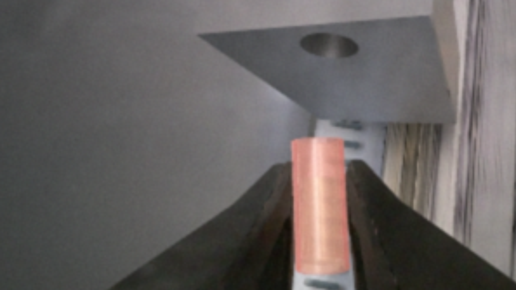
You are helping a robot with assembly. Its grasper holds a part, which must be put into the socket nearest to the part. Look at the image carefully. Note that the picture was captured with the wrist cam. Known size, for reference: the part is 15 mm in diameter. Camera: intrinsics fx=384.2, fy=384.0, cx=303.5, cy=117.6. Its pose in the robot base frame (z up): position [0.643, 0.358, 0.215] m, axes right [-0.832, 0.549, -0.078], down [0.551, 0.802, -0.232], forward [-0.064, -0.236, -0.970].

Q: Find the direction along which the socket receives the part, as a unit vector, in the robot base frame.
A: [-0.66, -0.75, 0.00]
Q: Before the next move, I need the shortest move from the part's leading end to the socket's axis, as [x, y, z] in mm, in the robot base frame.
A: [0.2, -0.2, -2.2]
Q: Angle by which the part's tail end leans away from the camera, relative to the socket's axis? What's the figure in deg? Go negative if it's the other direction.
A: 3
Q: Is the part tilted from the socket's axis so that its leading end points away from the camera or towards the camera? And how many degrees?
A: towards, 3°
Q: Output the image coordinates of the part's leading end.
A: (317, 140)
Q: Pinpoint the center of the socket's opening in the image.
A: (329, 46)
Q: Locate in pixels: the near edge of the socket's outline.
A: (330, 33)
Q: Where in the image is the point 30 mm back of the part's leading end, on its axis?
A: (321, 249)
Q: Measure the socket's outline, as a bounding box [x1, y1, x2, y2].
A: [299, 33, 358, 58]
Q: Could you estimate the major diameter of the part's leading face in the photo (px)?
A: 52 px
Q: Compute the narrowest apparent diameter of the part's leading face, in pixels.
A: 6 px
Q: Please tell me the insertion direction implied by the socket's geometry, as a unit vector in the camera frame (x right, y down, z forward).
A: [0.13, -0.97, 0.22]
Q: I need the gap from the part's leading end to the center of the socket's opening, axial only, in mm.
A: 30.1 mm
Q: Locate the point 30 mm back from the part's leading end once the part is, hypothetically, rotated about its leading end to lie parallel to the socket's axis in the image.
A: (303, 249)
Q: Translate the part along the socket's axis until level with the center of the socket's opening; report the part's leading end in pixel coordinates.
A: (329, 43)
